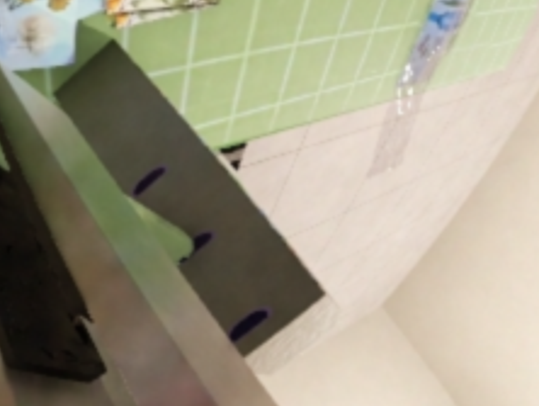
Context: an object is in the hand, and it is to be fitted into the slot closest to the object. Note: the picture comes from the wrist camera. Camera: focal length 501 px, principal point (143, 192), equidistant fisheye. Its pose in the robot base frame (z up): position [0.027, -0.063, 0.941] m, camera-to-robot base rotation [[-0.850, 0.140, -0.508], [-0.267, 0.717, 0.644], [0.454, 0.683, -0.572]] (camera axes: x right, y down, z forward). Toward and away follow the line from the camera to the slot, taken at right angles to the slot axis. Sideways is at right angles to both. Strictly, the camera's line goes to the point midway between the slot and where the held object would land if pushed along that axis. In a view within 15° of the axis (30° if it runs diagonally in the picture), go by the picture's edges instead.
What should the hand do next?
Swing the object's tail end 3° toward the viewer, pivoting on its leading end. Move the object 5 mm toward the top of the picture and 7 mm away from the viewer. Then slide it straight in.
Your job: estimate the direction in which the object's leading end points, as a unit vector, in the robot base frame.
[-0.76, 0.64, 0.06]
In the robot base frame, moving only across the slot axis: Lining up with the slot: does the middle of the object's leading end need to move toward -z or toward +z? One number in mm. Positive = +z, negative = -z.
-9
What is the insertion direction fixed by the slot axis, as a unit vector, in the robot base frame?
[-0.77, 0.64, 0.00]
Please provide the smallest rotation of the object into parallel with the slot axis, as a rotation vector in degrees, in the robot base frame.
[-2, -3, 0]
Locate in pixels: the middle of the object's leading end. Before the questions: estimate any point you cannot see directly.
(182, 258)
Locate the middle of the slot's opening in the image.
(193, 246)
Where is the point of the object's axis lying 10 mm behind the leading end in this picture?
(167, 249)
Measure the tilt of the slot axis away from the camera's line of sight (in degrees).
28
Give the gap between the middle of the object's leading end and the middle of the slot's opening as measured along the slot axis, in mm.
16
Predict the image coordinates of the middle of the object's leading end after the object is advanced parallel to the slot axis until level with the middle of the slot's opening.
(201, 269)
